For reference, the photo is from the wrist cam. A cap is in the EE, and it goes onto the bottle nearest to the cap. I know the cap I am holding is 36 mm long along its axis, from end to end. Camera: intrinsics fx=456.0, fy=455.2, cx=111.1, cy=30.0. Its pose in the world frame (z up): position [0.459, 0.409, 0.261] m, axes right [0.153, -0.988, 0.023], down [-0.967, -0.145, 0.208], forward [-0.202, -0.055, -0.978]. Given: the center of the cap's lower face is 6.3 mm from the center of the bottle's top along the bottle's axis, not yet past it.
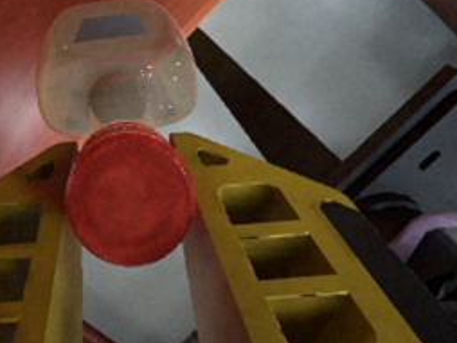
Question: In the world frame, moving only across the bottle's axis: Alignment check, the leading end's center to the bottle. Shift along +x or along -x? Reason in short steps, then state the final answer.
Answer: Move right ≈ -0.1 mm, along [0.26, -0.97, 0.00]
Move farther from the camera ≈ -1.9 mm, along [-0.97, -0.26, 0.00]
x: -0.1 × 0.26 + -1.9 × -0.97 = 1.8 mm
Final answer: +x
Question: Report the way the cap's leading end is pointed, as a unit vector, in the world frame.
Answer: [-0.30, -0.08, -0.95]
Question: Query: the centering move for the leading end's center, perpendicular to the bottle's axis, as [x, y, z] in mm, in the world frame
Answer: [1.8, 0.6, 0.0]
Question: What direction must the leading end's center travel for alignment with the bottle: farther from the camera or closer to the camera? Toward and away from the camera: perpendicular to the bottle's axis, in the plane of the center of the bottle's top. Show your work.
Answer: Leading end at (125, 161), bottle at (123, 143)
Gap along the axis ≈ 6.3 mm
Pushed straight on, it lands at (124, 149)
Its miss has a component of 6.7 px farther from the camera
Scale that way ≈ 3.53 px/mm
Offset = 6.7 / 3.53 = 1.9 mm
Final answer: Closer
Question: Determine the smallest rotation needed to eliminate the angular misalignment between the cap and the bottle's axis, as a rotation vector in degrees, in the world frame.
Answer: [4, -18, 0]
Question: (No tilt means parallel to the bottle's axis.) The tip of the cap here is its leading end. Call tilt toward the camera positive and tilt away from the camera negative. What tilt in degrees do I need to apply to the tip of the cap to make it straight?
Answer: +18°
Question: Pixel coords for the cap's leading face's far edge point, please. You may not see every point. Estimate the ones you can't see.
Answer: (130, 204)
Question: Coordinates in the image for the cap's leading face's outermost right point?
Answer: (166, 157)
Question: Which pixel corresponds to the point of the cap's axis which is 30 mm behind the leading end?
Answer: (129, 191)
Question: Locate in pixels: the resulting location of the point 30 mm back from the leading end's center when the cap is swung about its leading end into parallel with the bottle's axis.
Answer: (134, 241)
